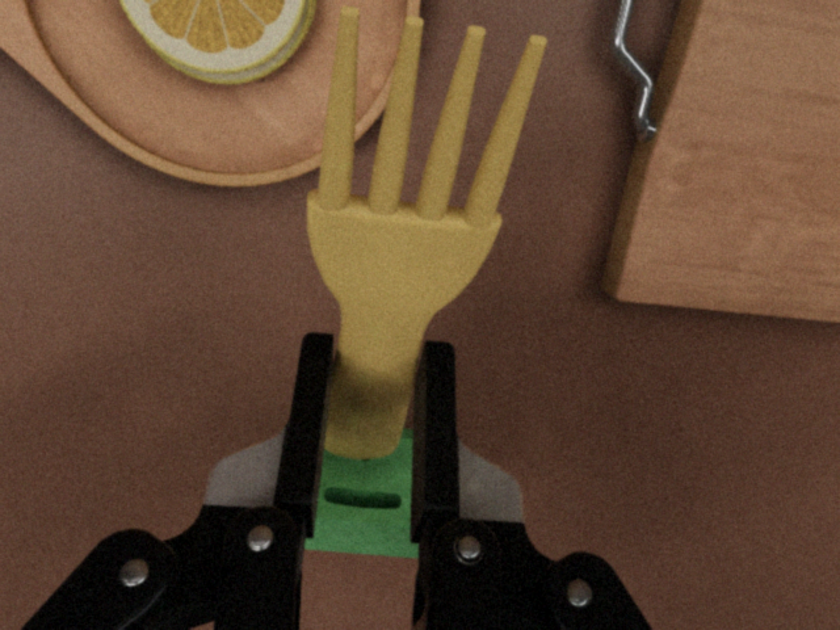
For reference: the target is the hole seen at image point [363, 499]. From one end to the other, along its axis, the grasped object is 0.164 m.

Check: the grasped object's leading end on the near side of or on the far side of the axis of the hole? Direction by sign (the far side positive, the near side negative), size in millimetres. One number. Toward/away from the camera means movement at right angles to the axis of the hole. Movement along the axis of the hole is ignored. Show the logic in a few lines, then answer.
Leading end at (357, 454), hole at (363, 499)
Gap along the axis ≈ 2.2 mm
Pushed straight in, it lands at (356, 457)
Its miss has a component of 37.0 px to the far side
Scale that way ≈ 2.85 px/mm
Offset = 37.0 / 2.85 = 13.0 mm
So: +13.0
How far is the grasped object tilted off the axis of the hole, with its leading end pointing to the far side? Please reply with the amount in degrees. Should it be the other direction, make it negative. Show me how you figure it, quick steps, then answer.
If it were straight, the grasped object would be seen about 26° from end-on
It's seen about 15° from end-on
Its back end leans 26 - 15 = 11° to the near side, so its leading end points to the far side
So: +11
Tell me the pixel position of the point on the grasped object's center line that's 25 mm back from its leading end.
(361, 433)
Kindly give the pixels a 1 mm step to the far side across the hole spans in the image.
3.0
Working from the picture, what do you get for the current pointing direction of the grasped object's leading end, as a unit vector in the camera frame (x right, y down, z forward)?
[-0.15, 0.46, 0.88]
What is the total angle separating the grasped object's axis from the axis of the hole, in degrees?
11
